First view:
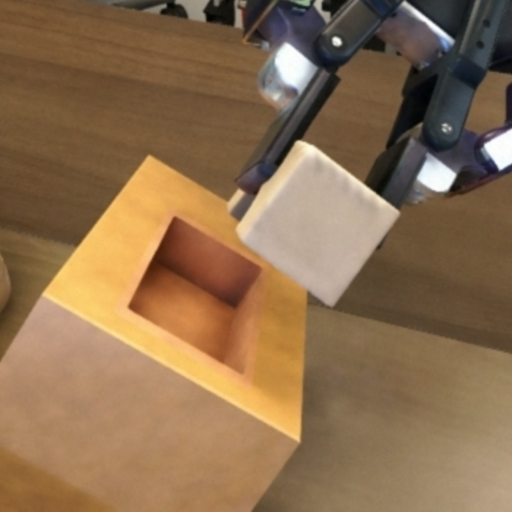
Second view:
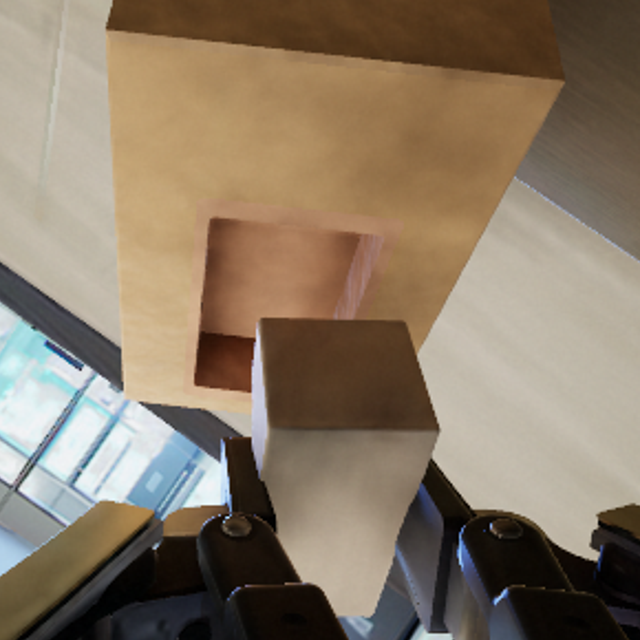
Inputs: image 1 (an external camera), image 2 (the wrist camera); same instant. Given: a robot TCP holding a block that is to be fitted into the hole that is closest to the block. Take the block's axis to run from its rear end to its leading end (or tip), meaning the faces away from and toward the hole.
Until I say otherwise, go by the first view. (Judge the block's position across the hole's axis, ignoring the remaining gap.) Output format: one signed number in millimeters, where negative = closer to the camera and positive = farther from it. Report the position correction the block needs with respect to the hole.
4.5

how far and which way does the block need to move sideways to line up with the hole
10.7 mm left

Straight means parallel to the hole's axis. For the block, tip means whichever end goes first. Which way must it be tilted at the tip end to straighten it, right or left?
right

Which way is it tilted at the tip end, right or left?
left

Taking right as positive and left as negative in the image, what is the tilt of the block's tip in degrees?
-3°

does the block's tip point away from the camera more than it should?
no

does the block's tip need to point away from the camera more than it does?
yes

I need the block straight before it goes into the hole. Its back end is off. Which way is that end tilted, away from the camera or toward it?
Away from the camera.
